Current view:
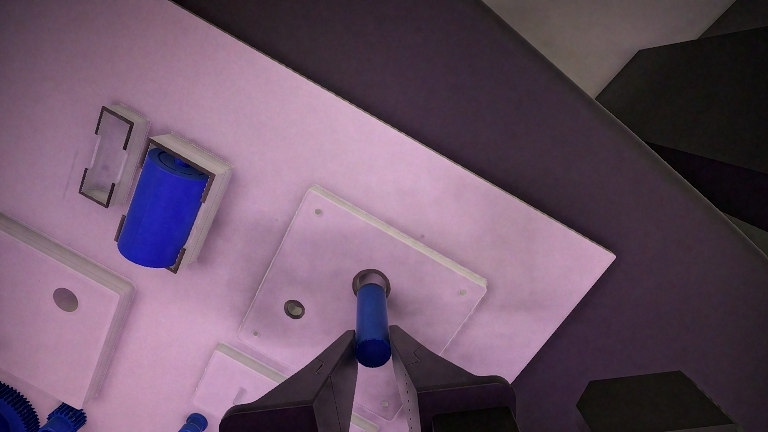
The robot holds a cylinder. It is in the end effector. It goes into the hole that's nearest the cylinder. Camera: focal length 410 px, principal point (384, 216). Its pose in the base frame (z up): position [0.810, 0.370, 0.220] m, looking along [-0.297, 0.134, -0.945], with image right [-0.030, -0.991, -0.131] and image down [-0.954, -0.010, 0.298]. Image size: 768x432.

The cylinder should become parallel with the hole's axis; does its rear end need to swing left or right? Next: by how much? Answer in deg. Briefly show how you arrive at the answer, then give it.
Leading end at (371, 295)
30 mm back along its center line: (372, 327)
If it were straight, that would be at (361, 325)
The difference has a component of 11.3 px right
At about 2.06 px/mm, that's 11.3 / 2.06 = 5.5 mm
Its rear end leans asin(5.5 / 30) = 11° that way, so its leading end points left
Final answer: Left, 11°
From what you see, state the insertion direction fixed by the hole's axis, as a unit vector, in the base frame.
[0.00, 0.00, -1.00]
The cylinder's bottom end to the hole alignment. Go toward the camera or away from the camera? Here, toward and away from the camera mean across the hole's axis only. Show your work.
Leading end at (371, 295), hole at (371, 286)
Gap along the axis ≈ 3.1 mm
Pushed straight in, it lands at (372, 292)
Its miss has a component of 5.5 px away from the camera
Scale that way ≈ 1.58 px/mm
Offset = 5.5 / 1.58 = 3.5 mm
Final answer: Toward
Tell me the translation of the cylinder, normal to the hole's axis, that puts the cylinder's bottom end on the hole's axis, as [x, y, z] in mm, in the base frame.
[3.8, 0.4, 0.0]
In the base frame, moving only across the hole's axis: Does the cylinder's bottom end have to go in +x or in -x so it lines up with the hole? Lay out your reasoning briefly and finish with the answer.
Move right ≈ -1.7 mm, along [-0.33, -0.95, 0.00]
Move away from the camera ≈ -3.5 mm, along [-0.95, 0.33, 0.00]
x: -1.7 × -0.33 + -3.5 × -0.95 = 3.9 mm
Final answer: +x
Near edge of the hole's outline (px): (375, 273)
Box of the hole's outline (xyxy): [356, 272, 386, 300]
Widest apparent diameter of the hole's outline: 31 px
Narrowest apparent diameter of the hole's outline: 27 px
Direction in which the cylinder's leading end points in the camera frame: [-0.05, -0.34, 0.94]
